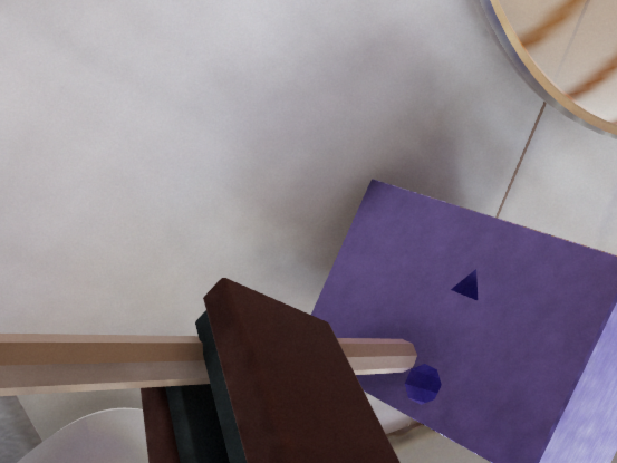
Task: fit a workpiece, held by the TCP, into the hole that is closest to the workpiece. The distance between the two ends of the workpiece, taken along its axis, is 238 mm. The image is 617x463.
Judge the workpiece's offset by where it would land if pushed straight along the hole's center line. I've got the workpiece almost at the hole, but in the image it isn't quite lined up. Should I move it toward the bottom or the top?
bottom
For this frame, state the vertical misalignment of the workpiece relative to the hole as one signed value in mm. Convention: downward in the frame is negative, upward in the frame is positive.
+4.4 mm
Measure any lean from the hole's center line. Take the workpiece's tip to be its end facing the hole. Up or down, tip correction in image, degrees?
Down 9.5°
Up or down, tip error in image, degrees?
Up 9.5°
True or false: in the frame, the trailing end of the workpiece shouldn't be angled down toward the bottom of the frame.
True
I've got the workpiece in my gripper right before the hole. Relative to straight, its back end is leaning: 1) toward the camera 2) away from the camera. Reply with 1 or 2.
1
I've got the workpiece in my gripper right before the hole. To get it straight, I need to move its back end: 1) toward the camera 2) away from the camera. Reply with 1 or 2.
2
